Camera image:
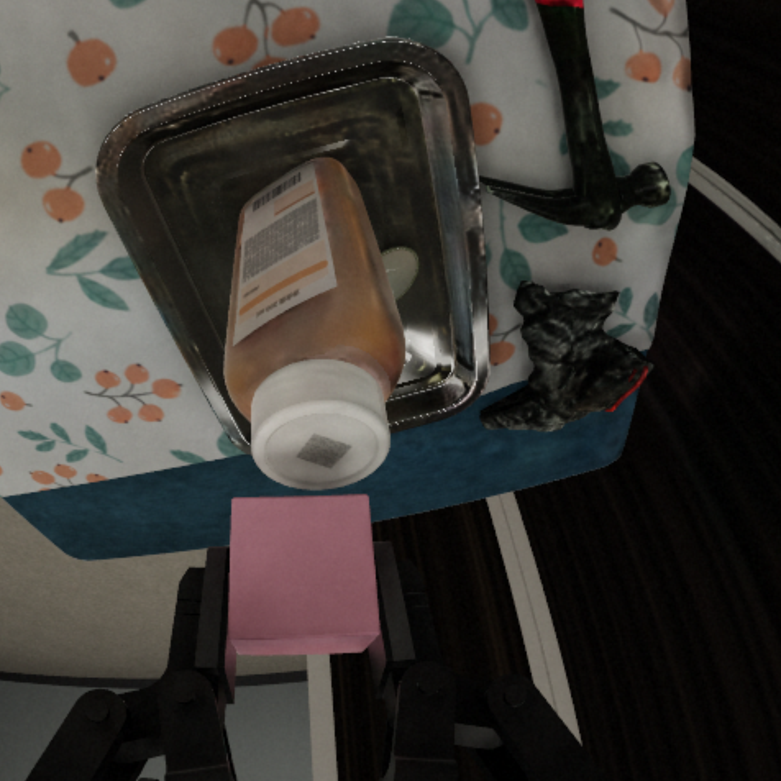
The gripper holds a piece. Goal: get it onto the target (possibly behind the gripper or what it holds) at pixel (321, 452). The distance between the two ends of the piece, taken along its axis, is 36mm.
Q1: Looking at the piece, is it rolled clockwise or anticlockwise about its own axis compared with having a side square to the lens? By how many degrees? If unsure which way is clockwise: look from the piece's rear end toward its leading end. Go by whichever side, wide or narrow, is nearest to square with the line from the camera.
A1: Clockwise, 1.1°
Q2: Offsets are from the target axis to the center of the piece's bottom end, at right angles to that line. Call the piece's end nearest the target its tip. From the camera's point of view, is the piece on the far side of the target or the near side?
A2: The far side
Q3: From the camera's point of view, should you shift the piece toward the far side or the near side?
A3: The near side
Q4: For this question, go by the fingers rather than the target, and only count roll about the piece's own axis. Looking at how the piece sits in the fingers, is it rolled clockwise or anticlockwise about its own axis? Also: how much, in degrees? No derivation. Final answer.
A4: 0.0°
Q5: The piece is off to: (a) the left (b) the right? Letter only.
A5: a
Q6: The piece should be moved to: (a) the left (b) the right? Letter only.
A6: b
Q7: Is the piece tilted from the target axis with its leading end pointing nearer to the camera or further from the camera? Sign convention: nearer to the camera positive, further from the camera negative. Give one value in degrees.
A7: 10.0
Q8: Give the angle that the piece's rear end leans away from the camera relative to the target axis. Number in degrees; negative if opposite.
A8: 10.0
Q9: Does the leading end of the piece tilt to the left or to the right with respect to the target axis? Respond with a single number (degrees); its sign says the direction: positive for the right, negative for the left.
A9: 1.1
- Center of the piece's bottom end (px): [298, 518]
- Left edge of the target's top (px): [251, 456]
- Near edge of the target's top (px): [320, 404]
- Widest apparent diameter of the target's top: 139 px
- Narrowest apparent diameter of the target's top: 87 px
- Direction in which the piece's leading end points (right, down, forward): [-0.02, -0.80, 0.61]
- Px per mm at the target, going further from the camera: 2.1
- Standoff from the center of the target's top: 18.2 mm
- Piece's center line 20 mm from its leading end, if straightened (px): [301, 583]
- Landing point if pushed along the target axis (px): [296, 466]
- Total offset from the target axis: 9.9 mm
